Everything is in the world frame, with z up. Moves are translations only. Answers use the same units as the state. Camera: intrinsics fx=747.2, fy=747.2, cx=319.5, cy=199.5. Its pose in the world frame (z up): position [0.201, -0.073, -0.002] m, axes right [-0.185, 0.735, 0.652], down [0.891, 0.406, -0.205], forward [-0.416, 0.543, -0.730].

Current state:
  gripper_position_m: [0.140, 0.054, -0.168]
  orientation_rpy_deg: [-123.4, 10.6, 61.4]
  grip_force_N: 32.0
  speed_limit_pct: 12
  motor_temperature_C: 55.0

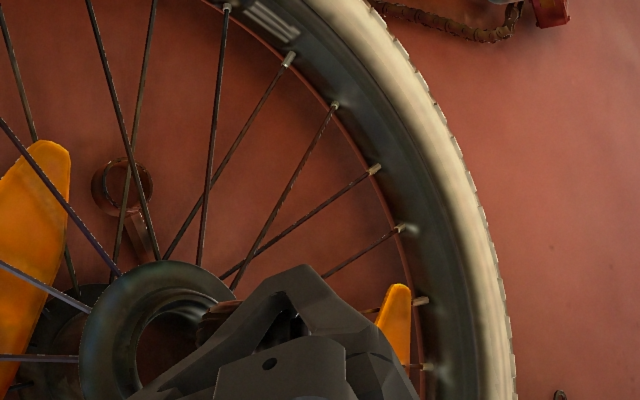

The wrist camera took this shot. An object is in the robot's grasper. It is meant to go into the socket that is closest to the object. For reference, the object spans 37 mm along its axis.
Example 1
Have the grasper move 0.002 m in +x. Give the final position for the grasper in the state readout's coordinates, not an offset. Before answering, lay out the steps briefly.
Now at [0.140, 0.054, -0.168]
Move by [0.002, 0.000, 0.000]
x: 0.140 + 0.002 = 0.142
y: 0.054 + 0.000 = 0.054
z: -0.168 + 0.000 = -0.168
Final answer: [0.142, 0.054, -0.168]
